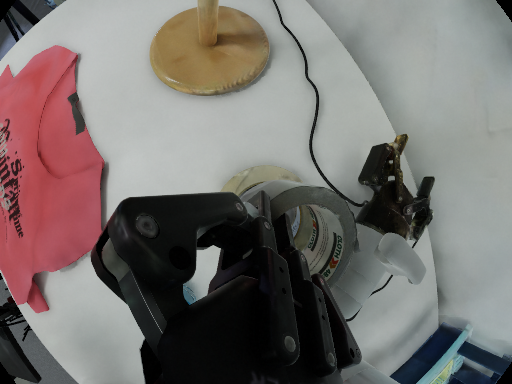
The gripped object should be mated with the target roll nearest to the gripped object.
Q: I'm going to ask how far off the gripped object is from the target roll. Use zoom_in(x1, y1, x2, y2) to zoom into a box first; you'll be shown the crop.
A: zoom_in(170, 80, 420, 330)
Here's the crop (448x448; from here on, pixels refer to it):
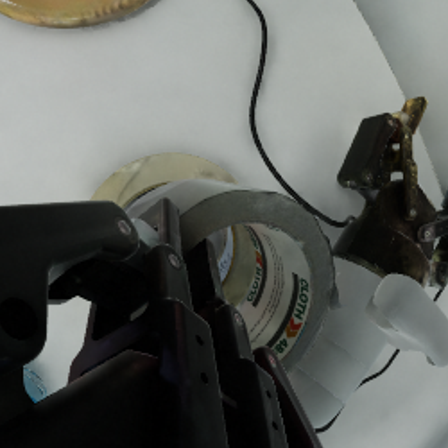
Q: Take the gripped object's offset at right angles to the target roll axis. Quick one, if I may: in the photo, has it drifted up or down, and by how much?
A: Down, 10.8 mm
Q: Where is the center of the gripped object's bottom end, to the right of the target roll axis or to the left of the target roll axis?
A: right
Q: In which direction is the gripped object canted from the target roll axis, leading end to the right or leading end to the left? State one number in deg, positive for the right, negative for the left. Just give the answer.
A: -7
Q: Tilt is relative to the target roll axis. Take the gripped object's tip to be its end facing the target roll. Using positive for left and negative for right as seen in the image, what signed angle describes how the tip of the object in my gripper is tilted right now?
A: 7°
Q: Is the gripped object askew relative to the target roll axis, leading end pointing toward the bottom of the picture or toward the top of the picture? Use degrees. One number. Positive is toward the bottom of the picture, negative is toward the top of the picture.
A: -8
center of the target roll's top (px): (173, 248)
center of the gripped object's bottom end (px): (193, 276)
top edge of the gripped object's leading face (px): (199, 177)
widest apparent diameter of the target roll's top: 190 px
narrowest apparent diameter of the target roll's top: 182 px
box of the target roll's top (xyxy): [75, 152, 261, 339]
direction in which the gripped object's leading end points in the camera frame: [-0.30, -0.14, 0.94]
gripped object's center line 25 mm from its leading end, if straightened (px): (208, 287)
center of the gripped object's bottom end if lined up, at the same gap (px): (188, 256)
